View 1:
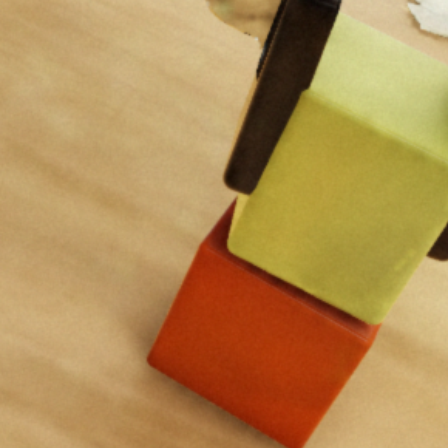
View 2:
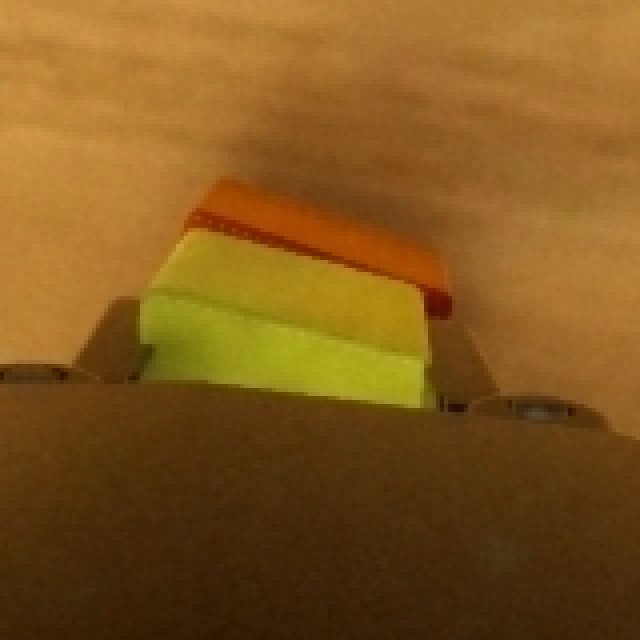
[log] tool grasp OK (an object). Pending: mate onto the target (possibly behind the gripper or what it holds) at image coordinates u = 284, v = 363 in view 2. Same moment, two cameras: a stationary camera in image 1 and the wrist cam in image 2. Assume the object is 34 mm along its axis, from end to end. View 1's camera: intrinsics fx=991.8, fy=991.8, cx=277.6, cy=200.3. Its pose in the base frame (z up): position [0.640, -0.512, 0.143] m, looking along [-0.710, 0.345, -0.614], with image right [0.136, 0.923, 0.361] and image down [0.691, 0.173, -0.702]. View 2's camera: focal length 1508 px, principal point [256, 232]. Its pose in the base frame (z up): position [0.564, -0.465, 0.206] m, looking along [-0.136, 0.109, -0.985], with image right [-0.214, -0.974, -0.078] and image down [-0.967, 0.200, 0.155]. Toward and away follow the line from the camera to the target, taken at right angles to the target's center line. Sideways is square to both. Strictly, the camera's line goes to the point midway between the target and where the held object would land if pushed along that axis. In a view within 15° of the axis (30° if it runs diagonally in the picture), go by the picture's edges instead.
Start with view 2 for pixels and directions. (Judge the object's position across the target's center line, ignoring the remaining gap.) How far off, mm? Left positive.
-1 mm

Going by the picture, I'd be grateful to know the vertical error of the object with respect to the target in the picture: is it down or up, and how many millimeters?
Down, 1 mm

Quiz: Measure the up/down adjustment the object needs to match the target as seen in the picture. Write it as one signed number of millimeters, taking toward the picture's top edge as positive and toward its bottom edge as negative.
+1 mm
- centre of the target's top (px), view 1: [313, 248]
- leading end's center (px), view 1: [309, 236]
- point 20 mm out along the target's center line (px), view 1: [361, 164]
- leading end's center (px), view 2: [296, 373]
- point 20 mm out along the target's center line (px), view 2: [272, 410]
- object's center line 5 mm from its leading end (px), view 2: [294, 385]
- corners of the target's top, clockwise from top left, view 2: [190, 204], [458, 297], [376, 519], [115, 428]
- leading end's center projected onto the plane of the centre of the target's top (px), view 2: [296, 370]
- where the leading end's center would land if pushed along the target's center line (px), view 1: [306, 242]
